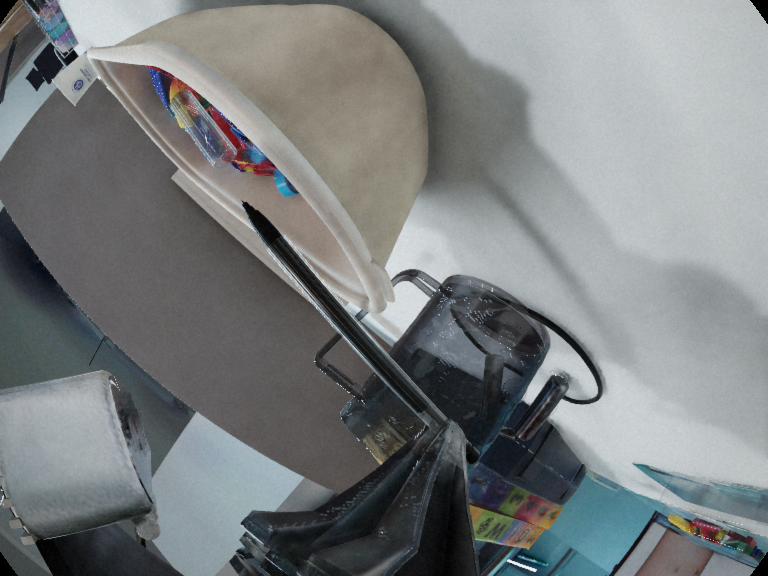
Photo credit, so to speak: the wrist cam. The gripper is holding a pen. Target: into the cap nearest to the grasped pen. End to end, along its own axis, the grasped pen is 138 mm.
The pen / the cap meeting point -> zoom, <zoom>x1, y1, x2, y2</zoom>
<zoom>160, 110, 320, 270</zoom>
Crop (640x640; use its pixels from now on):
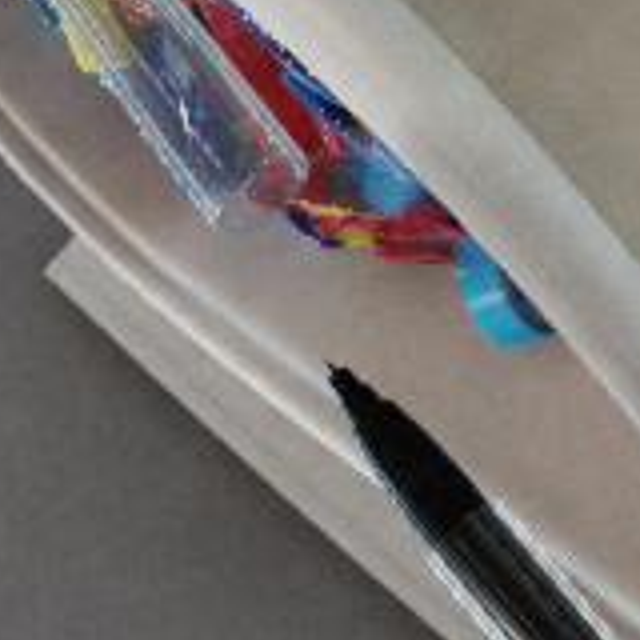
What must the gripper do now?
Shift the pen 4.4 mm right. Then guide it straight in.
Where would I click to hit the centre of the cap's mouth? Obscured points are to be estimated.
(262, 196)
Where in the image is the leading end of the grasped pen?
(324, 358)
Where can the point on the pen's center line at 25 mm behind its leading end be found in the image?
(502, 576)
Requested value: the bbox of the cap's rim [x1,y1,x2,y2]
[224, 162, 300, 229]
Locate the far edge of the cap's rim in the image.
(273, 211)
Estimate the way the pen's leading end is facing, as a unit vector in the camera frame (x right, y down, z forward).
[-0.63, -0.75, -0.17]
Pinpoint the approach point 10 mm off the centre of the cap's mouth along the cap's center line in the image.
(323, 274)
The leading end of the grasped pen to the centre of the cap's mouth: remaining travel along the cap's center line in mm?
16.2 mm
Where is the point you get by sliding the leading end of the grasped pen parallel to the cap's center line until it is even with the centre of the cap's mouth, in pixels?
(224, 227)
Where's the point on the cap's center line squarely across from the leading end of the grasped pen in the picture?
(363, 325)
